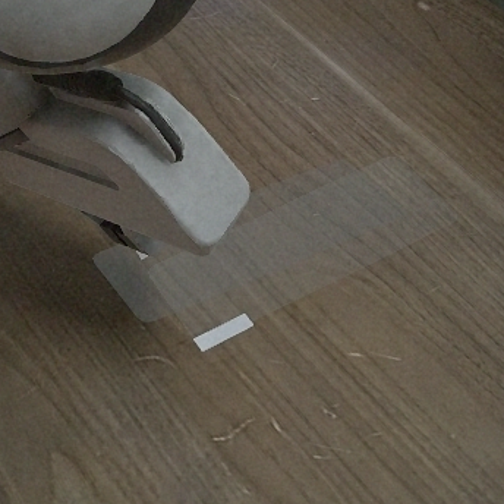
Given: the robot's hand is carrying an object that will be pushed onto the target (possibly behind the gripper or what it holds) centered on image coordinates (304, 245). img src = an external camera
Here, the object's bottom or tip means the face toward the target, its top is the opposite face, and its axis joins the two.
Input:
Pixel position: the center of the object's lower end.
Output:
(251, 235)

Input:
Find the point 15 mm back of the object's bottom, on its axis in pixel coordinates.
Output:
(250, 212)

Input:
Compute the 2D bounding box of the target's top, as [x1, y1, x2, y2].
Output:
[143, 151, 467, 352]

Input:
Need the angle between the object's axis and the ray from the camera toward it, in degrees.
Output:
51

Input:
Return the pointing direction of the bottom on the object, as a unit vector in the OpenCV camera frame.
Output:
[0.08, 0.79, 0.60]

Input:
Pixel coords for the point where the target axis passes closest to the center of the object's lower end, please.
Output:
(302, 227)

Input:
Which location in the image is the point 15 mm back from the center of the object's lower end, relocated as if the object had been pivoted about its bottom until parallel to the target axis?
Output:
(248, 214)

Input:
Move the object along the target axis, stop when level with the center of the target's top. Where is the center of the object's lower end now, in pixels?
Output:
(253, 253)

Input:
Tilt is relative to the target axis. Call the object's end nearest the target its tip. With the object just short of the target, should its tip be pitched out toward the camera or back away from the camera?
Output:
Back away from the camera

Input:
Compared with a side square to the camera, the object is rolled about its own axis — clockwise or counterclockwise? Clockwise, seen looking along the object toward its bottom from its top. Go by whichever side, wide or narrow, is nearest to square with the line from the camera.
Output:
Counterclockwise

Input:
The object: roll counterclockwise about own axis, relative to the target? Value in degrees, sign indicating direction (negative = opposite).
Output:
2

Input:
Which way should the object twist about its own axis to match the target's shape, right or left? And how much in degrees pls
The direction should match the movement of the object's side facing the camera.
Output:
2° left

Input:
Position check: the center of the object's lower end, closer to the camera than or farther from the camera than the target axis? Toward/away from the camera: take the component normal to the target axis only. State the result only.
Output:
Closer

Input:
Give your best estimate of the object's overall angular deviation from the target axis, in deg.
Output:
8
